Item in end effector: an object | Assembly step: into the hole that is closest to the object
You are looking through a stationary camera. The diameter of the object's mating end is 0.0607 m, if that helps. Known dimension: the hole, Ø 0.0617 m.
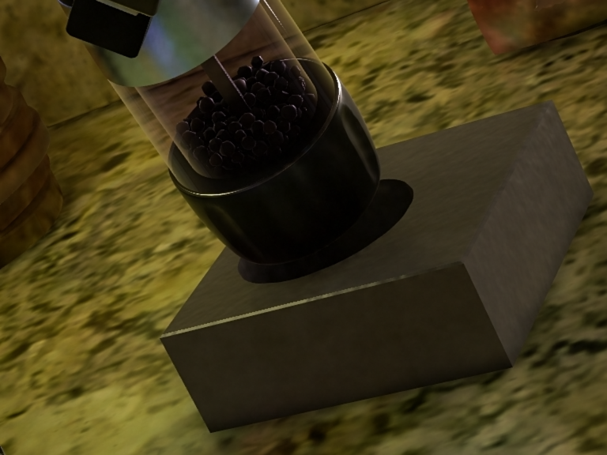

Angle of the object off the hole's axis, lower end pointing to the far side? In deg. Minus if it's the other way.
16
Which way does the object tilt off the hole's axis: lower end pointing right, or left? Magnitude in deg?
7° right
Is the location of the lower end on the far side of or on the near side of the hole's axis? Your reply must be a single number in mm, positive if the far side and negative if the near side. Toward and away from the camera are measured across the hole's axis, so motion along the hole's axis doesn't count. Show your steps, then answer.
Lower end at x=305, y=203, hole at x=325, y=230
Gap along the axis ≈ 12.0 mm
Pushed straight in, it lands at x=321, y=235
Its miss has a component of 3.4 px to the near side
Scale that way ≈ 1.09 px/mm
Offset = 3.4 / 1.09 = 3.1 mm
Answer: -3.1
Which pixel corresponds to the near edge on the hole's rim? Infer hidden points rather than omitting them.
x=340, y=261
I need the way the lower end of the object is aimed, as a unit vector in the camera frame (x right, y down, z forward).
[0.46, 0.67, 0.58]
